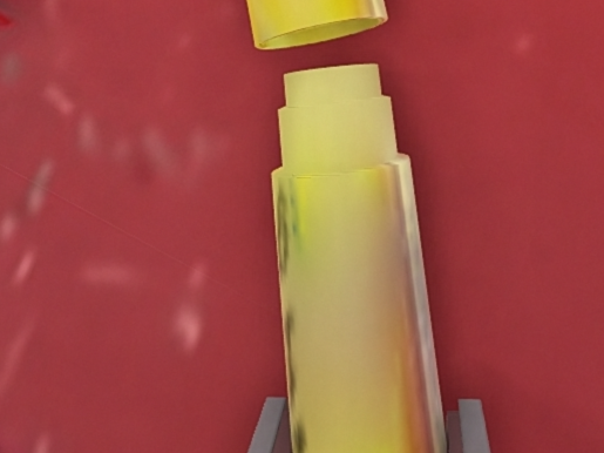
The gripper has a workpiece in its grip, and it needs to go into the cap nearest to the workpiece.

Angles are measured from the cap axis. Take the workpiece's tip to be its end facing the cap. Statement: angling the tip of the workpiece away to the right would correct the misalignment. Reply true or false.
false
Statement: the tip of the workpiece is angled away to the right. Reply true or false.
true
